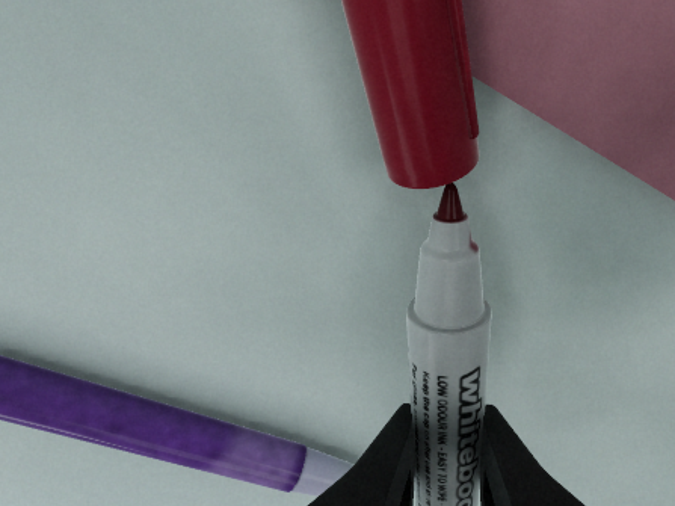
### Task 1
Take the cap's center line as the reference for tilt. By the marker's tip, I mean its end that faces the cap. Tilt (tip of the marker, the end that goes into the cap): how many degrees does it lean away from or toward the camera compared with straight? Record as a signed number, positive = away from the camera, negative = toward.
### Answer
11°

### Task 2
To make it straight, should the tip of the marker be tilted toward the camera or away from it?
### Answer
The tip should be tilted 11° toward the camera.

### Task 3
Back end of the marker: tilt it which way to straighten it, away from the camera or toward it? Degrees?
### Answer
Away from the camera, 11°

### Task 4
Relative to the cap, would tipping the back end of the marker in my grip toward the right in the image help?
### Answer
Yes

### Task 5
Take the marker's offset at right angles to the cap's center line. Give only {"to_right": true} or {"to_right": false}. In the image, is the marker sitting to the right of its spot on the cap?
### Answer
{"to_right": true}

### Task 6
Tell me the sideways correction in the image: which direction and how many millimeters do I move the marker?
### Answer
Left, 2.3 mm

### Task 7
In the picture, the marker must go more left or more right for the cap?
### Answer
More left

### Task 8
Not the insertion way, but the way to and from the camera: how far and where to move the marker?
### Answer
3.3 mm farther from the camera

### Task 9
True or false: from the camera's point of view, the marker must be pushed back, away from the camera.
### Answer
True
